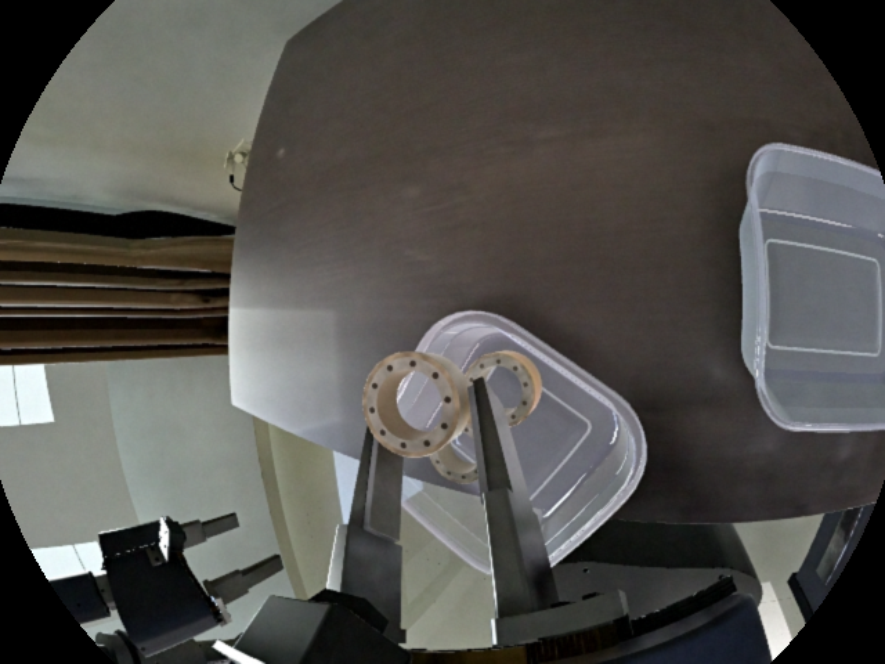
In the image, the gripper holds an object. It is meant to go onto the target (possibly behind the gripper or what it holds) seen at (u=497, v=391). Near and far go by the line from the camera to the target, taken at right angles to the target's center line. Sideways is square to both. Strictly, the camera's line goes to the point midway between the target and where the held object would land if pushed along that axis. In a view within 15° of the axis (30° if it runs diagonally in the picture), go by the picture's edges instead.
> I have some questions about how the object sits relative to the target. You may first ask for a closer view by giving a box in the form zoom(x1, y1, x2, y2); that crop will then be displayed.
zoom(290, 260, 560, 530)
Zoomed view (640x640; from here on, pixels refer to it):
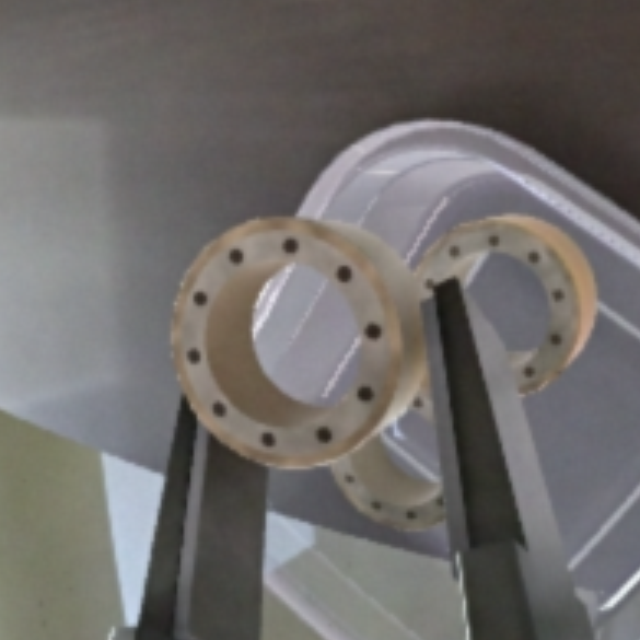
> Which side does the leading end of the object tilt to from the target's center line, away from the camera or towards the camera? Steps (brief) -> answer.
If it were straight, the object would be seen about 34° from end-on
It's seen about 23° from end-on
Its rear end leans 34 - 23 = 11° towards the camera, so its leading end points away from the camera
Final answer: Away
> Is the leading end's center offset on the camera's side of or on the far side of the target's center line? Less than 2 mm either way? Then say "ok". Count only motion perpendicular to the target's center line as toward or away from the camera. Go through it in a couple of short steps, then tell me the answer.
Leading end at [320, 333], target at [491, 311]
Gap along the axis ≈ 44.8 mm
Pushed straight on, it lands at [422, 295]
Its miss has a component of 55.9 px away from the camera
Scale that way ≈ 4.04 px/mm
Offset = 55.9 / 4.04 = 13.8 mm
Final answer: Far side
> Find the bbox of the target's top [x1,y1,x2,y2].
[408, 220, 581, 399]
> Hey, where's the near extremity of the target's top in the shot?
[573, 274]
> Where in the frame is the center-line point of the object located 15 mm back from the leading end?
[286, 343]
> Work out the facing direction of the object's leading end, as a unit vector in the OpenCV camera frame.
[0.32, 0.09, 0.94]
